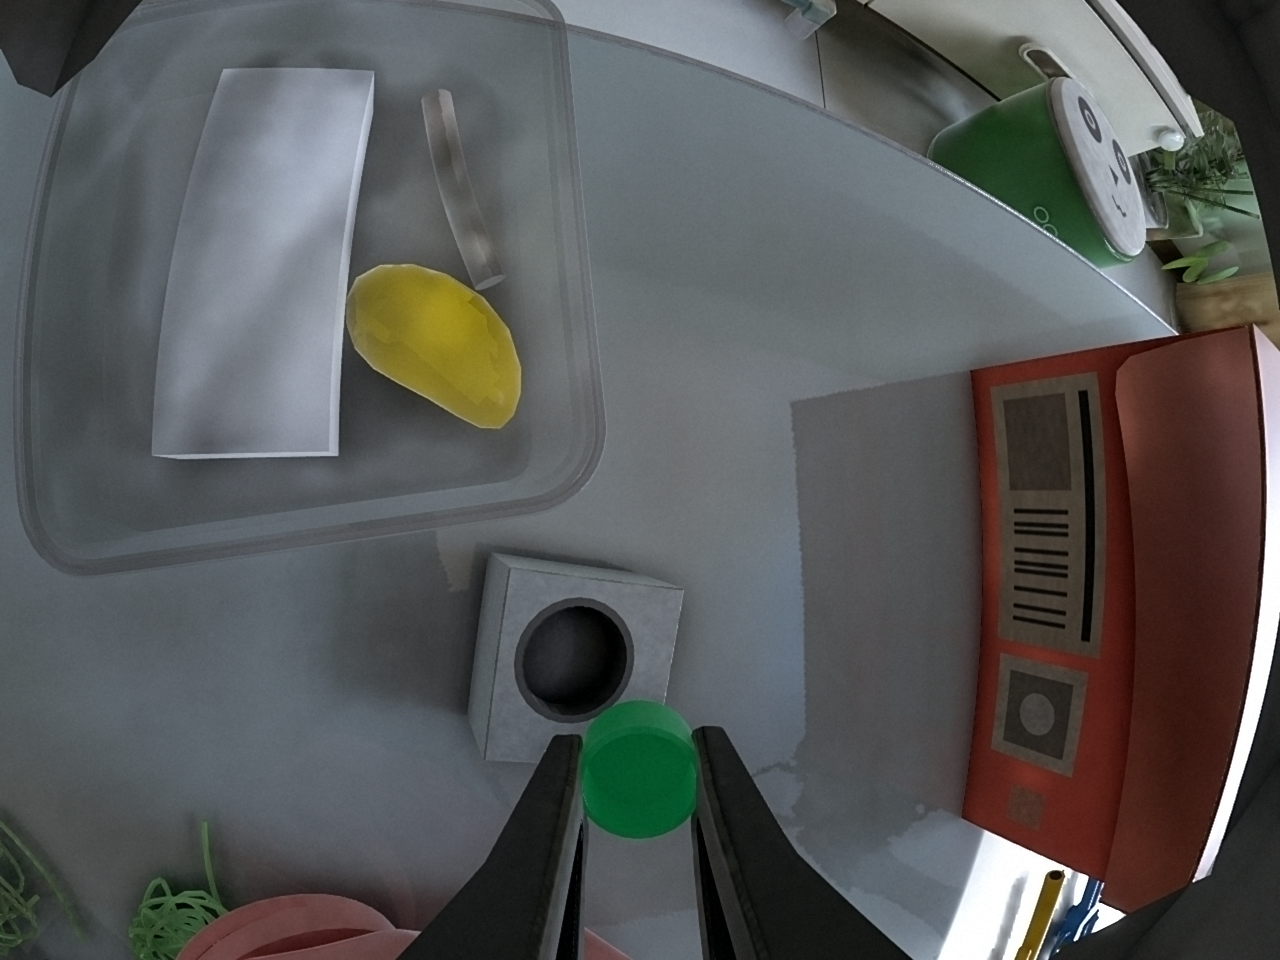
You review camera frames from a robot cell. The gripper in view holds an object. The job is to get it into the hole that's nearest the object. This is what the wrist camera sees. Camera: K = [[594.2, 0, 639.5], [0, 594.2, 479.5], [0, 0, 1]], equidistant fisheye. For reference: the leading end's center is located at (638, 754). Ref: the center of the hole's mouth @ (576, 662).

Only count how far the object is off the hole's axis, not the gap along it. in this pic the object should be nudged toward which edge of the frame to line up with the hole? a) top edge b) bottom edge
a
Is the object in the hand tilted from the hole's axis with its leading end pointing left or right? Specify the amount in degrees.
Right, 22°
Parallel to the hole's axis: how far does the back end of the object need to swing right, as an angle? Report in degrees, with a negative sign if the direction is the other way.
22
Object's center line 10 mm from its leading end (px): (639, 780)
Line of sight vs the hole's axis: 24°
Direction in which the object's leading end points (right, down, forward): [-0.02, 0.00, 1.00]
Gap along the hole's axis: 23 mm
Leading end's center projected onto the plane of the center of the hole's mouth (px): (595, 710)
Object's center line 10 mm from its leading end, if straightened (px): (662, 777)
